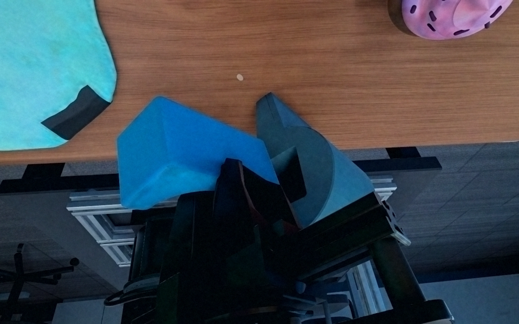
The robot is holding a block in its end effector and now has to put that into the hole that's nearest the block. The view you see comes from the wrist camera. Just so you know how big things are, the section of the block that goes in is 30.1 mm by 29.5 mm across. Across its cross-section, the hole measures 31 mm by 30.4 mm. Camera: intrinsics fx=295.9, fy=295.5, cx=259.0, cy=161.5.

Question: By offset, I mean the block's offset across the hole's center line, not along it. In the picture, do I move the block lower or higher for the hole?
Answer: Move it higher in the picture.
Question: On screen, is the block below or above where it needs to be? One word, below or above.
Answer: below
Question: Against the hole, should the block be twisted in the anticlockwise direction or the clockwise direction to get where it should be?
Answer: clockwise
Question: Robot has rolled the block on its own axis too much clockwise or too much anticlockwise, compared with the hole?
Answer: anticlockwise
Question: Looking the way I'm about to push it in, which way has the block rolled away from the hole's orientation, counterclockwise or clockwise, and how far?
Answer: Counterclockwise, 5°.
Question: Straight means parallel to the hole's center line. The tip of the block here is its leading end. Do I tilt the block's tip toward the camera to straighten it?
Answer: Yes.
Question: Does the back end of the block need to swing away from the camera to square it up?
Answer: Yes
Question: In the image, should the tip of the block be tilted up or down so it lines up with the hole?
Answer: down
